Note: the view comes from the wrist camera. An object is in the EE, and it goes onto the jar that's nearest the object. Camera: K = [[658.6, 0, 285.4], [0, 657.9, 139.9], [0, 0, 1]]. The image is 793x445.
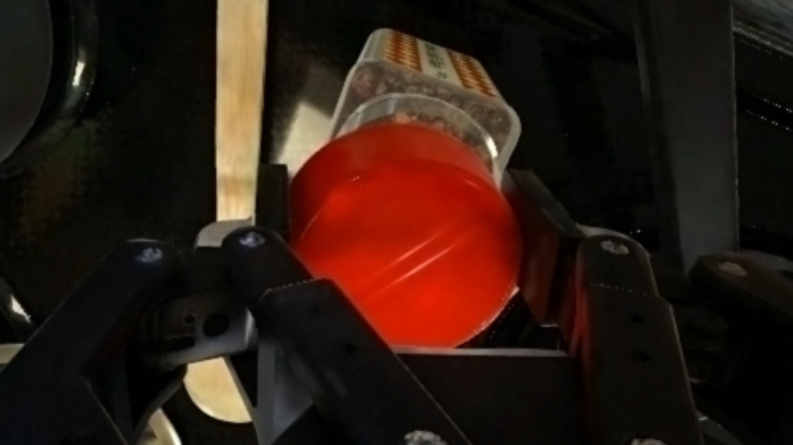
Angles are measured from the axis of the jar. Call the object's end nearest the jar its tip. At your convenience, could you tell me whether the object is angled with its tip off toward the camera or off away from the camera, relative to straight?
Toward
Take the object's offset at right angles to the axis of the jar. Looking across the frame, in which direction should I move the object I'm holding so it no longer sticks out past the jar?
To the right.
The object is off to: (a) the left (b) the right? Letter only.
a
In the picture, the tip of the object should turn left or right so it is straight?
right
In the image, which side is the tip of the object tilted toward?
Left
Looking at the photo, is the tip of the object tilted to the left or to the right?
To the left.
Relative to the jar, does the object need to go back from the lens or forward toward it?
Forward toward the lens, 1.1 mm.
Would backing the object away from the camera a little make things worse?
Yes
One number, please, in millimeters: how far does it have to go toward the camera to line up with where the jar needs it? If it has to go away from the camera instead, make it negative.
+1.1 mm
